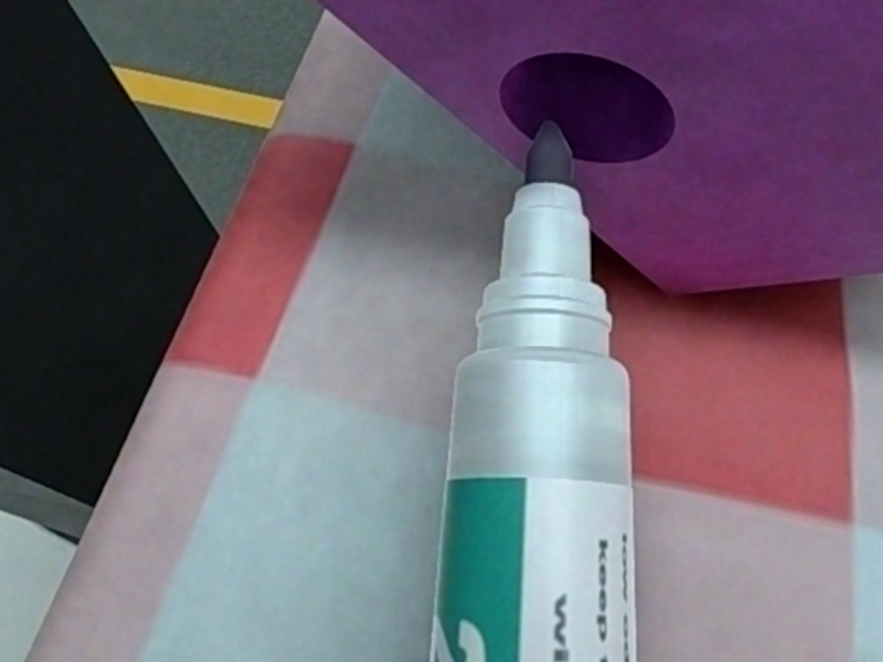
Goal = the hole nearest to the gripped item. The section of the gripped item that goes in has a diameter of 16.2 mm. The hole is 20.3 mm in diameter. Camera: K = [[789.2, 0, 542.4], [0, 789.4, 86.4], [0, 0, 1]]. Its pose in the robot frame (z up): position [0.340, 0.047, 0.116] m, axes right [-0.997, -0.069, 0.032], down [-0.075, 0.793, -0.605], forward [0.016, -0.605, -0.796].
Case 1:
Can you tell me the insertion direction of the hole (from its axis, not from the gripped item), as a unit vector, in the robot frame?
[-0.17, -0.99, 0.00]
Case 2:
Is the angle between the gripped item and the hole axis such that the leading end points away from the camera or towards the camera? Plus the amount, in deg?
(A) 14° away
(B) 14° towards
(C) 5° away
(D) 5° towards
D
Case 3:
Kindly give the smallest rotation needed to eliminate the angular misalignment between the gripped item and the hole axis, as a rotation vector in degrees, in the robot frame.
[6, -1, -12]
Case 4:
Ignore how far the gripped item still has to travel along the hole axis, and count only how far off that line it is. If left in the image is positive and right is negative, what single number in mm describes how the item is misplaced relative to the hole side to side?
+3.5 mm
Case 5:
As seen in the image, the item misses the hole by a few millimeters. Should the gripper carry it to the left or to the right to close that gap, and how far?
To the right, 3.5 mm
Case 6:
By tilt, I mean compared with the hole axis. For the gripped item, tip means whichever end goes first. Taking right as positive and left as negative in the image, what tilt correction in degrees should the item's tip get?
12°
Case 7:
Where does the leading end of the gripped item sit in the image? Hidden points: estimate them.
(550, 123)
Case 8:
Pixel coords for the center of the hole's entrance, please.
(585, 112)
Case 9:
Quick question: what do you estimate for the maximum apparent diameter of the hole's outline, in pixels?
179 px
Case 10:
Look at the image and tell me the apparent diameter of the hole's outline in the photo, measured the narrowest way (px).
105 px
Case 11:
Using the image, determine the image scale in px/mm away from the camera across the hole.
5.1
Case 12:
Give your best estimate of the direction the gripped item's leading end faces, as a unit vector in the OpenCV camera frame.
[0.03, -0.86, 0.51]
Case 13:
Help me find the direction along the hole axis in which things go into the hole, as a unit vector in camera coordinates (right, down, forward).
[0.24, -0.77, 0.59]
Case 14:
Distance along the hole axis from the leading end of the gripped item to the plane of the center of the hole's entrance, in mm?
2.8 mm
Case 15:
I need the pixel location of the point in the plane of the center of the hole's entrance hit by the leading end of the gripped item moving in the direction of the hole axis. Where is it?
(555, 103)
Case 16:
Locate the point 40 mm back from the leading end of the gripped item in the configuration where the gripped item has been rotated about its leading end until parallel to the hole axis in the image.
(437, 515)
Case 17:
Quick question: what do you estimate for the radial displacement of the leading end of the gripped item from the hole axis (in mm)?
3.5 mm
